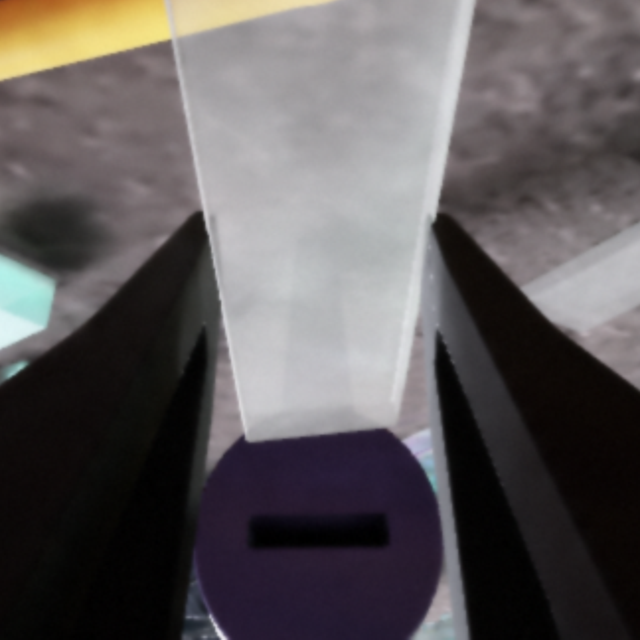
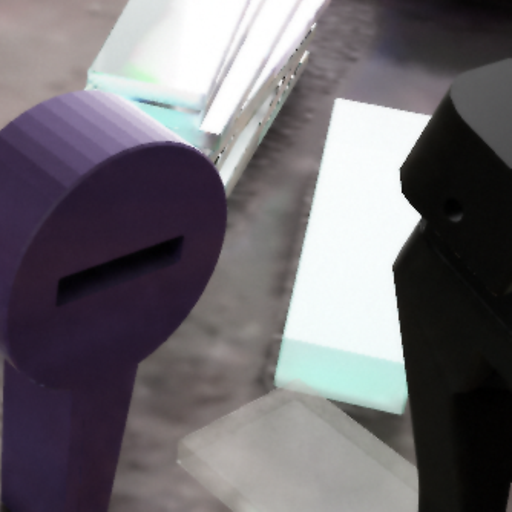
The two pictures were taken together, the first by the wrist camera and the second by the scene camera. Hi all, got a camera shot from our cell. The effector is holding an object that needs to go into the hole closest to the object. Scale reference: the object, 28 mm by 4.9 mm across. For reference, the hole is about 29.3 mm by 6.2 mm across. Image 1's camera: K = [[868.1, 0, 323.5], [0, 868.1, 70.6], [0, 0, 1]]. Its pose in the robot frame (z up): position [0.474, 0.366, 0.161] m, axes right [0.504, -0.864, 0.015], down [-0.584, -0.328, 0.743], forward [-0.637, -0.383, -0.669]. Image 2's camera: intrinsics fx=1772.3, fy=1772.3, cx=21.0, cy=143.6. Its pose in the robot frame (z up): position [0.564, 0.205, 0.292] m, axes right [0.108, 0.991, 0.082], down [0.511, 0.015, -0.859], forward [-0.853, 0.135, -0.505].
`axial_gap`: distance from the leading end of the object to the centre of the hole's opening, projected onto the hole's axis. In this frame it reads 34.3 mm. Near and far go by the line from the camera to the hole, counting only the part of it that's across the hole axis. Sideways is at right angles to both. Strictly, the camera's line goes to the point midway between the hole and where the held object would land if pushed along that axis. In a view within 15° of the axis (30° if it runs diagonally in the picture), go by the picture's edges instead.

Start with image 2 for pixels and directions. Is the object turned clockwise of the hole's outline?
No.
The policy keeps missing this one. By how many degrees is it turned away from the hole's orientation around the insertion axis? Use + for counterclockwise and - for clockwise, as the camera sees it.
5°
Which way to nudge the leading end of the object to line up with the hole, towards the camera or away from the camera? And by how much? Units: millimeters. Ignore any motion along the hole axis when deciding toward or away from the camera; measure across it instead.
towards, 6.6 mm
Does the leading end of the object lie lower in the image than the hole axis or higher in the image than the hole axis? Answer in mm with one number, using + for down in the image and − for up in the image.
7.2
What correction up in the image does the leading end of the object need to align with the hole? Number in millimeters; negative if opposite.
7.2
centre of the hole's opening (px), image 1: (318, 530)
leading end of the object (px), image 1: (321, 421)
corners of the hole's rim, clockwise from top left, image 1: (248, 515), (388, 513), (389, 546), (247, 548)
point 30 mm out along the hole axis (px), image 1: (318, 485)
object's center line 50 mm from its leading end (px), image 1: (321, 294)
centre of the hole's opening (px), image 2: (121, 270)
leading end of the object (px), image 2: (237, 418)
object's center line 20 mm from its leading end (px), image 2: (319, 484)
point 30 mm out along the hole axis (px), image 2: (231, 358)
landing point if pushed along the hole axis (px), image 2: (113, 314)
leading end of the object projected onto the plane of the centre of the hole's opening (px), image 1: (320, 480)
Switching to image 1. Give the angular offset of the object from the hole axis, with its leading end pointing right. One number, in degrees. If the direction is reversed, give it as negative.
0
